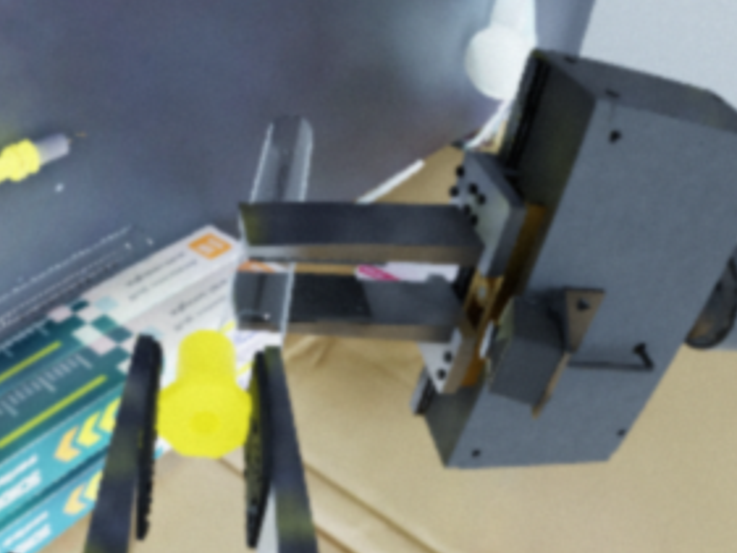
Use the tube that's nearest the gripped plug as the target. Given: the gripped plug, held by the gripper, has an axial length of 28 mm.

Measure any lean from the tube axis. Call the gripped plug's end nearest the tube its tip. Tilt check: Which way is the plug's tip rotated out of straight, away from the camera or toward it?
The tip is rotated 5° away from the camera.
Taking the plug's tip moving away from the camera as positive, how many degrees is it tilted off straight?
5°
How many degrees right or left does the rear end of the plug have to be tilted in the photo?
8° left.
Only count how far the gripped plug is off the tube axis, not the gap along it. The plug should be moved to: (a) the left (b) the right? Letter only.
b
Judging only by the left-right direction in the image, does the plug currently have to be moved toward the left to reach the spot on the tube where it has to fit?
No
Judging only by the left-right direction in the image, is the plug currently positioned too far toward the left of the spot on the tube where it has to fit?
Yes
